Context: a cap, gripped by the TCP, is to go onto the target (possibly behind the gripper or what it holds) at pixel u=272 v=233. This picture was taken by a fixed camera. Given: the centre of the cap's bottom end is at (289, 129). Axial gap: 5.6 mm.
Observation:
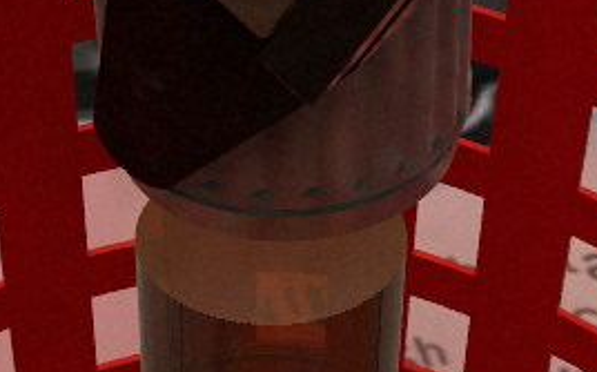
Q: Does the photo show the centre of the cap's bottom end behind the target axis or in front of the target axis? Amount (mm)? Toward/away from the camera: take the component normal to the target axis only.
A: 8.0 mm behind
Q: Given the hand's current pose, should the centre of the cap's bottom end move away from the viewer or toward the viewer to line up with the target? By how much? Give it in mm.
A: 8.0 mm toward
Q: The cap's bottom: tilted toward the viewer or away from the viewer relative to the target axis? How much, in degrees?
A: 2.7 deg away
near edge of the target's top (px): (270, 325)
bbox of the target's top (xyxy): [134, 151, 406, 325]
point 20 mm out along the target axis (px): (274, 45)
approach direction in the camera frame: [-0.08, 0.78, 0.63]
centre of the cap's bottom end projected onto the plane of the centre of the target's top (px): (288, 178)
